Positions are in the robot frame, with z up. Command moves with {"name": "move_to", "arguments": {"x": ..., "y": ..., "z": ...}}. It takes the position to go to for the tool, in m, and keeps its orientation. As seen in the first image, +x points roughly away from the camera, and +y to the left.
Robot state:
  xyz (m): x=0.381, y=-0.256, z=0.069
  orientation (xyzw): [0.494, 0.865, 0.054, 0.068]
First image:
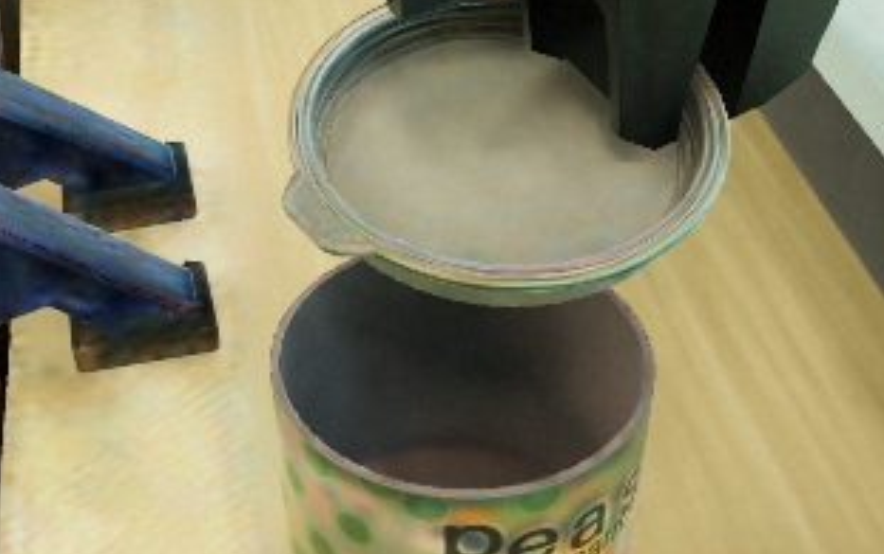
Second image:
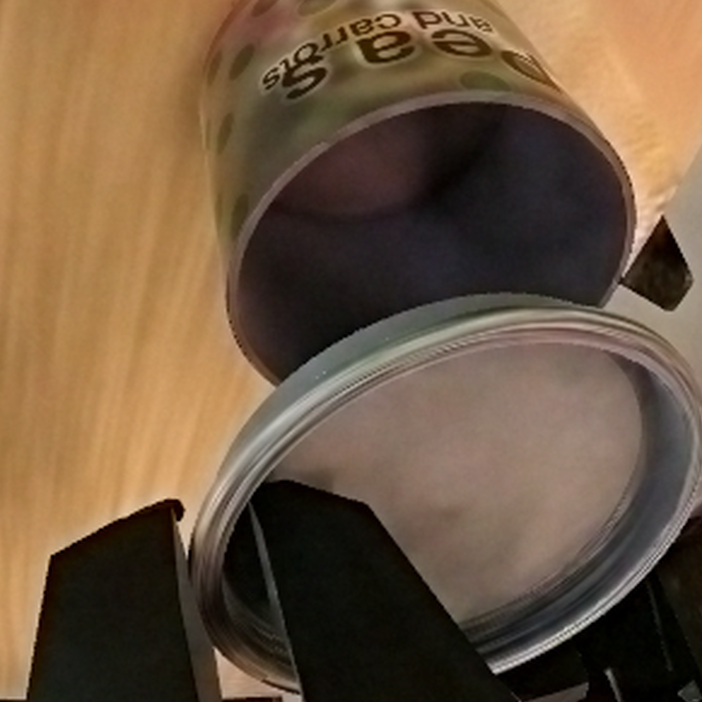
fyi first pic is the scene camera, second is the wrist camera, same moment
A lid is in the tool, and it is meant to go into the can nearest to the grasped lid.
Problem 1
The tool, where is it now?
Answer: x=0.381, y=-0.256, z=0.069

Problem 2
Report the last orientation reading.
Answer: [0.494, 0.865, 0.054, 0.068]

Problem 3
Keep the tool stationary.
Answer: {"name": "move_to", "arguments": {"x": 0.381, "y": -0.256, "z": 0.069}}

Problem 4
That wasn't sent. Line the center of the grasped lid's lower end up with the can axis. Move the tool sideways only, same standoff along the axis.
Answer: {"name": "move_to", "arguments": {"x": 0.374, "y": -0.250, "z": 0.069}}
